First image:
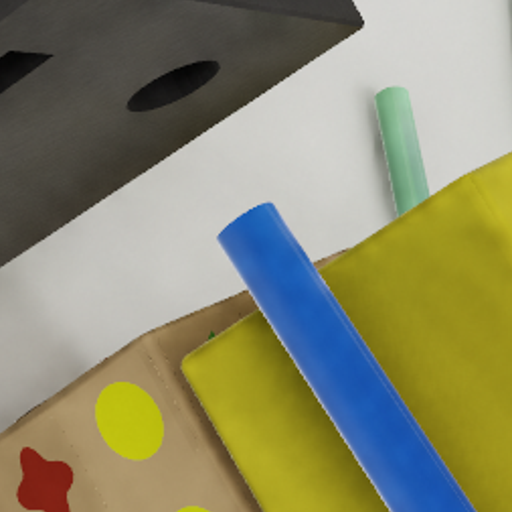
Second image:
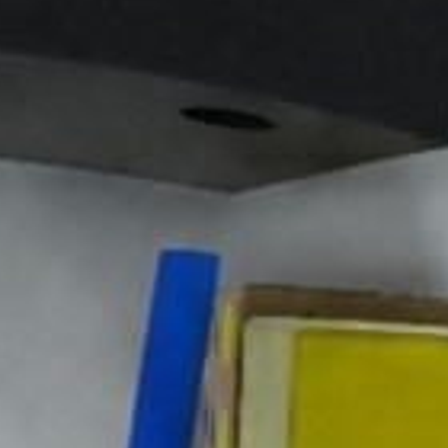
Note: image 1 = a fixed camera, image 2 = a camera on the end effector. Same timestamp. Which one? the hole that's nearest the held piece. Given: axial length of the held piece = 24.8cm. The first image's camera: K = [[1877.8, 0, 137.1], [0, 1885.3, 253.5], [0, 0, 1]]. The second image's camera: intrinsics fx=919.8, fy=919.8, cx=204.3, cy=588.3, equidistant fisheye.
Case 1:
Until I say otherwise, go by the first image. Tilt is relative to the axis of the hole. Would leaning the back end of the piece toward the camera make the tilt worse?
Yes
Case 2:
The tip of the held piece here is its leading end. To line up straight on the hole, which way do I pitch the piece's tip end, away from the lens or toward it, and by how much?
Toward the lens, 4.8°
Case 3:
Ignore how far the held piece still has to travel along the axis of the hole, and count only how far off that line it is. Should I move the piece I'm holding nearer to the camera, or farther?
I should move it farther.
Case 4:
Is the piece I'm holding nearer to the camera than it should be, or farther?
It's nearer than it should be.
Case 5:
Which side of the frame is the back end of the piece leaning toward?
Right
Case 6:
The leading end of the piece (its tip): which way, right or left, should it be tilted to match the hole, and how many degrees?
Right, 6.5°
